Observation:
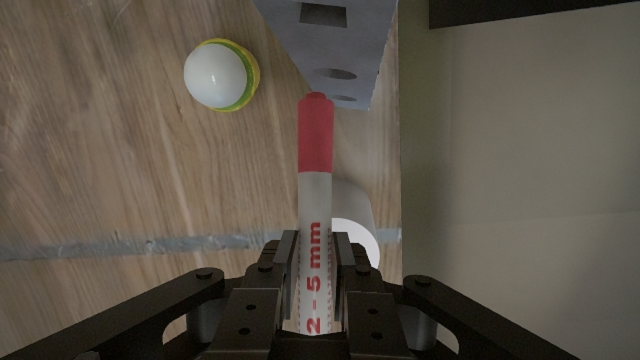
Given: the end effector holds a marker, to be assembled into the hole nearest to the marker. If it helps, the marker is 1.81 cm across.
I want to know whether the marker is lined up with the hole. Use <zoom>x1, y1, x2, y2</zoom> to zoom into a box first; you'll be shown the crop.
<zoom>210, 30, 410, 230</zoom>
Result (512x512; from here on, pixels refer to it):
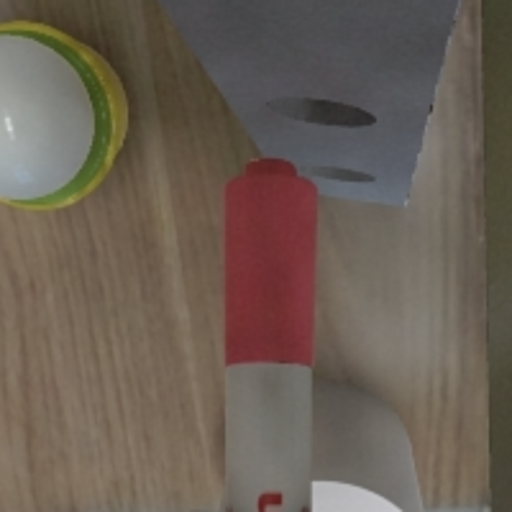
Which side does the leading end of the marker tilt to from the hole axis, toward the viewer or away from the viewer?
Away
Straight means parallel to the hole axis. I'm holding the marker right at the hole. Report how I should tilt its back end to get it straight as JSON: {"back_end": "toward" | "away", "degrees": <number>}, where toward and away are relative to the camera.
{"back_end": "away", "degrees": 11}
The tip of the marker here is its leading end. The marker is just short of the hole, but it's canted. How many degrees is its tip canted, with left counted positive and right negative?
+8°
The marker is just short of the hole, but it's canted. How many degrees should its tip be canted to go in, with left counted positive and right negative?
-8°
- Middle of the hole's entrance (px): [321, 113]
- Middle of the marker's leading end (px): [270, 165]
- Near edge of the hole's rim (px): [325, 100]
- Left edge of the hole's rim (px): [267, 104]
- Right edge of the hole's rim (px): [376, 121]
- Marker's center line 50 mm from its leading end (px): [268, 430]
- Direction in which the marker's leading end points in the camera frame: [0.00, -0.99, 0.11]
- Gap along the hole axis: 11.1 mm
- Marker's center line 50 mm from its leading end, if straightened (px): [232, 425]
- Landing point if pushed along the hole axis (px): [278, 106]
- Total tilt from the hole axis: 14°
